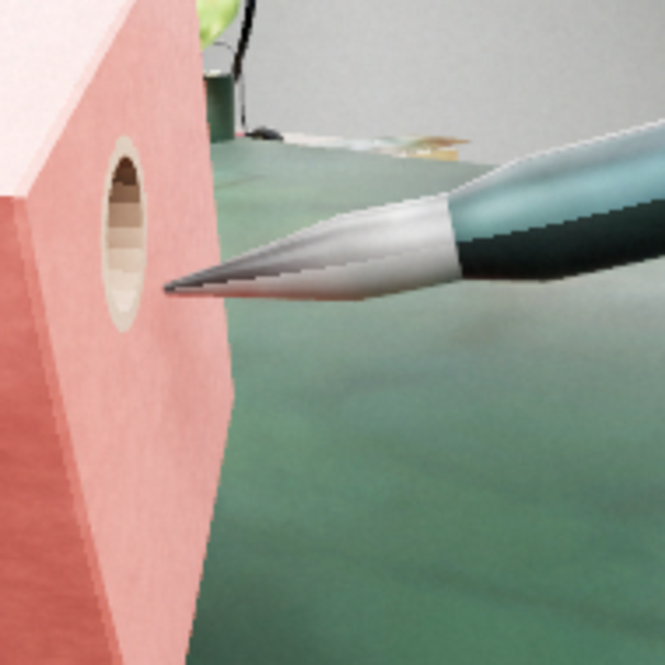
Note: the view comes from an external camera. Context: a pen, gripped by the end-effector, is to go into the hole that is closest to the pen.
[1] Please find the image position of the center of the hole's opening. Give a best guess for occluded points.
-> (125, 233)

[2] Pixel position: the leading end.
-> (164, 289)

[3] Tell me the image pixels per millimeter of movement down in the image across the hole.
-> 14.1

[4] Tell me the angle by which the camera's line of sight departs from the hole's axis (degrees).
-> 77 deg

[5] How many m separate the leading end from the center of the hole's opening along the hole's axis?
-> 0.0011 m

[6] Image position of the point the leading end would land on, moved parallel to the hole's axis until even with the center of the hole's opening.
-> (149, 288)

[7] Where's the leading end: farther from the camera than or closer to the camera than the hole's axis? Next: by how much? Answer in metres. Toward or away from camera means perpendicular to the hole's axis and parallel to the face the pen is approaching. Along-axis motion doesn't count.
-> farther, 0.0084 m

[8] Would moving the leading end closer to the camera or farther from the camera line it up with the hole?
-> closer

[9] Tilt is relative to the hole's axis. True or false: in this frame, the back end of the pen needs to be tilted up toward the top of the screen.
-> False

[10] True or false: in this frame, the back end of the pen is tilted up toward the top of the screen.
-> True

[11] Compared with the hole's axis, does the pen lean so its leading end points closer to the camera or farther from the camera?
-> farther
